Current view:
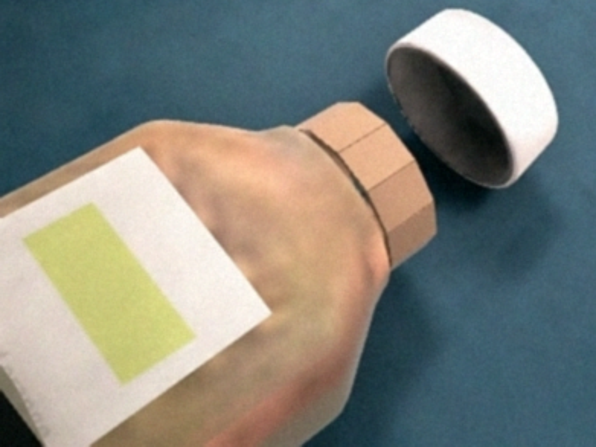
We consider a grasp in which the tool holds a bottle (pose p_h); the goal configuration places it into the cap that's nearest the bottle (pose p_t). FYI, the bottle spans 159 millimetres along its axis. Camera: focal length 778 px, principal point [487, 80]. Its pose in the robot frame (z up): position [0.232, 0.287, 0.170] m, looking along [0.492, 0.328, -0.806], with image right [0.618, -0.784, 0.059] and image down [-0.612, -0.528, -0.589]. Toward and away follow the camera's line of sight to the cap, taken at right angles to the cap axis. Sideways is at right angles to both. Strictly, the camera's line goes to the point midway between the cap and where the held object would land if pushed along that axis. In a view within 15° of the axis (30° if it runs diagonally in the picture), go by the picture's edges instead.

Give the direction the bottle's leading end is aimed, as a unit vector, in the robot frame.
[0.98, -0.14, -0.14]

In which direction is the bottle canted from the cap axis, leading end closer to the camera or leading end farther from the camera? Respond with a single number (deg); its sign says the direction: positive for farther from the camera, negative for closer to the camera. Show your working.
If it were straight, the bottle would be seen about 72° from end-on
It's seen about 67° from end-on
Its back end leans 72 - 67 = 5° closer to the camera, so its leading end points farther from the camera
=> 5

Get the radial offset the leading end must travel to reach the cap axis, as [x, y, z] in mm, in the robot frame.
[0.0, 0.3, -1.8]

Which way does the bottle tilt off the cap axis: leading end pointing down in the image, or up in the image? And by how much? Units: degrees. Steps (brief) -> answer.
Leading end at [381, 174]
50 mm back along its center line: [161, 317]
If it were straight, that would be at [182, 348]
The difference has a component of 36.7 px up in the image
At about 5.54 px/mm, that's 36.7 / 5.54 = 6.6 mm
Its back end leans asin(6.6 / 50) = 8° that way, so its leading end points down in the image
=> 8 degrees down

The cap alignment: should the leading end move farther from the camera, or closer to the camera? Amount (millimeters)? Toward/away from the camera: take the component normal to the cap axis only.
1.7 mm farther

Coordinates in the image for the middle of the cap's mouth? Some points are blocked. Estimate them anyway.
[447, 119]

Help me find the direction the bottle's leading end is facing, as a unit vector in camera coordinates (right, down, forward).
[0.71, -0.44, 0.55]

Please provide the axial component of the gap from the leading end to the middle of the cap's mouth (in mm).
20.9

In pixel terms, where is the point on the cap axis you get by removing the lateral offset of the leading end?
[380, 177]

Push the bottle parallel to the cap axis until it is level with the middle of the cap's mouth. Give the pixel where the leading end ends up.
[448, 115]

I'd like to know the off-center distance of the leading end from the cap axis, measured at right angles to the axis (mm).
1.8
